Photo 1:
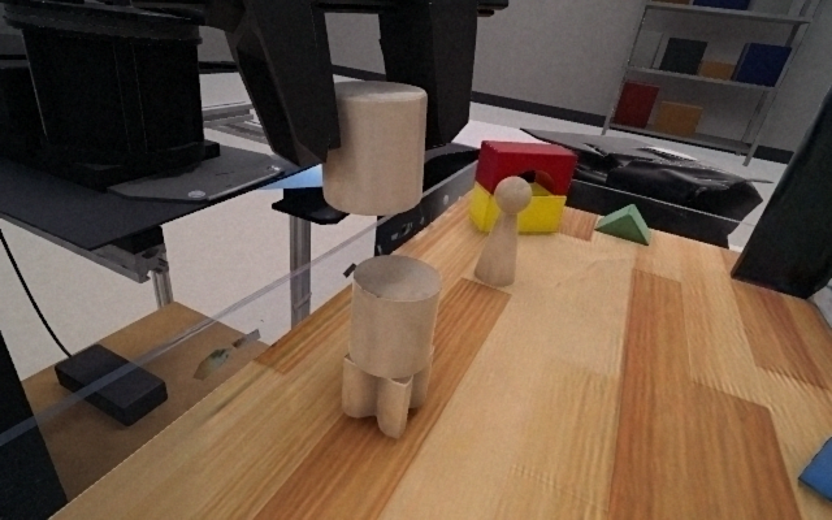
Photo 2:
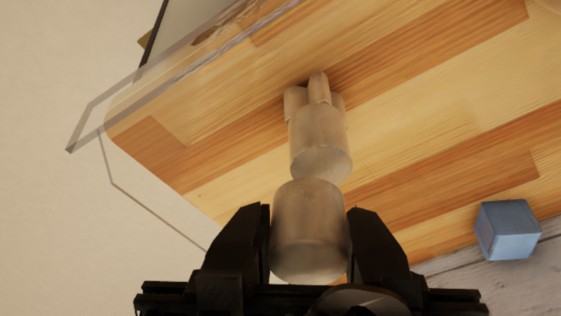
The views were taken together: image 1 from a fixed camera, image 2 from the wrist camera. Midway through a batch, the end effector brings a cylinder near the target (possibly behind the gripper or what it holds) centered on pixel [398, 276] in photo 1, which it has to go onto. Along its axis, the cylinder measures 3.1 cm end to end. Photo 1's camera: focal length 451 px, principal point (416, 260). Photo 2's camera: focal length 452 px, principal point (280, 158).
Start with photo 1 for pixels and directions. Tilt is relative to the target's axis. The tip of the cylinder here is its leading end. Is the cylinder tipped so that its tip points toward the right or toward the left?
Its tip points toward the right.
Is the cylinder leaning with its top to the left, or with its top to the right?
Top to the left
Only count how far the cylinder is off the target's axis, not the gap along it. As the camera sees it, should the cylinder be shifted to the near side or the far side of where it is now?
the near side
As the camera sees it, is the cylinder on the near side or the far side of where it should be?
the far side
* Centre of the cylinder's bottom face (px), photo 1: (373, 197)
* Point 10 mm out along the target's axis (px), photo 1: (401, 248)
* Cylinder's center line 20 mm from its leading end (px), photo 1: (373, 129)
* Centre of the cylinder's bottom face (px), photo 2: (308, 200)
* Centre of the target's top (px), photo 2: (321, 168)
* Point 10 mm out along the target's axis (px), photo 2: (323, 185)
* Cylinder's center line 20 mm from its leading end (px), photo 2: (308, 241)
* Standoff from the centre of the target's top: 24.7 mm
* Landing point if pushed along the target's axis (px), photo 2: (305, 158)
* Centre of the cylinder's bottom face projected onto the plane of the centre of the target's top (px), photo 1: (367, 269)
